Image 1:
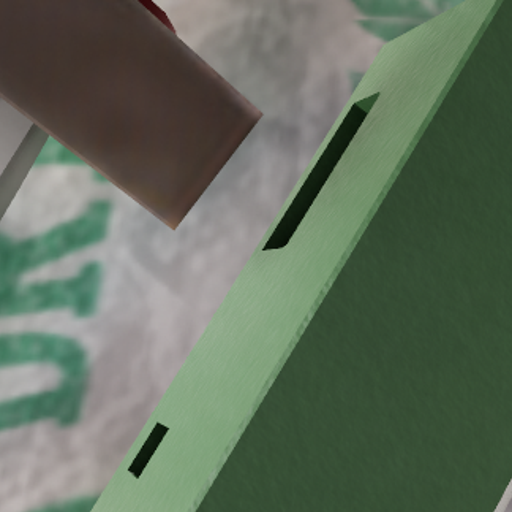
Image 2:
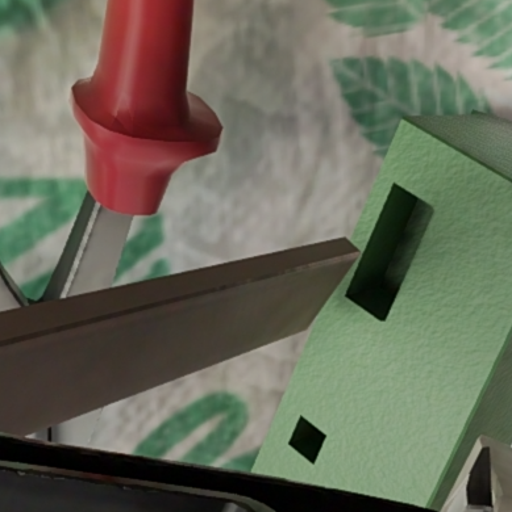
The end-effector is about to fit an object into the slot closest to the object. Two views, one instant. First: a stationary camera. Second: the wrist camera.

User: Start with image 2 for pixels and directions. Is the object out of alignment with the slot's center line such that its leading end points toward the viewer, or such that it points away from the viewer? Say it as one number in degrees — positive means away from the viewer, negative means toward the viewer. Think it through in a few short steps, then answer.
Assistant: If it were straight, the object would be seen about 36° from end-on
It's seen about 30° from end-on
Its back end leans 36 - 30 = 6° toward the viewer, so its leading end points away from the viewer
So: 6
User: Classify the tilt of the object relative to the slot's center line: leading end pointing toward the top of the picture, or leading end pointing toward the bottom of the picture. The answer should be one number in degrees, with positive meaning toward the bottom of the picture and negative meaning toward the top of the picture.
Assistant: -2
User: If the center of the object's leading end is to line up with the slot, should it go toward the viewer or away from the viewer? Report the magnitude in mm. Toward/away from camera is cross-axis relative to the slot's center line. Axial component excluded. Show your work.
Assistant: Image 2: leading end at (326, 284), slot at (388, 253)
Image 1: leading end at (217, 172), slot at (321, 171)
Let g be the gap along the axis, d the offset away from image 2's camera, and s the offset downward in image 2
s ≈ 3.3 mm
In image 2 it looks 13.3 mm out along the axis: 0.53 g + 0.85 d - 0.01 s = 13.3
In image 1 it looks 11.8 mm out along the axis: 0.97 g + 0.12 d - 0.2 s = 11.8
Solving: g = 11.8 mm, d = 8.3 mm
So: toward, 8.3 mm
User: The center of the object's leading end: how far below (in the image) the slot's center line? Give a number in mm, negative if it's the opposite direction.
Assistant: 3.3
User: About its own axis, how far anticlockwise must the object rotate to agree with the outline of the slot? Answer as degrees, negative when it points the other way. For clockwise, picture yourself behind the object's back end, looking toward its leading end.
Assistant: 11
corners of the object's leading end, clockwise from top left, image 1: (258, 114), (267, 116), (175, 232), (169, 226)
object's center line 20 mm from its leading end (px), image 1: (103, 78)
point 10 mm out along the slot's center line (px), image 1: (265, 130)
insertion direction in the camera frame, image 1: [0.77, 0.55, 0.33]
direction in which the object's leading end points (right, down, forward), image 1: [0.70, 0.58, 0.41]
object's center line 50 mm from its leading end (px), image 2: (176, 329)
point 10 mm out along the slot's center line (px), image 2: (361, 258)
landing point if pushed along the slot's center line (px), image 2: (358, 276)
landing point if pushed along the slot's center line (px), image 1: (283, 219)
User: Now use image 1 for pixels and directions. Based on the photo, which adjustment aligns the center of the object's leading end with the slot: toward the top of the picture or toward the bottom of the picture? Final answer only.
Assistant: up
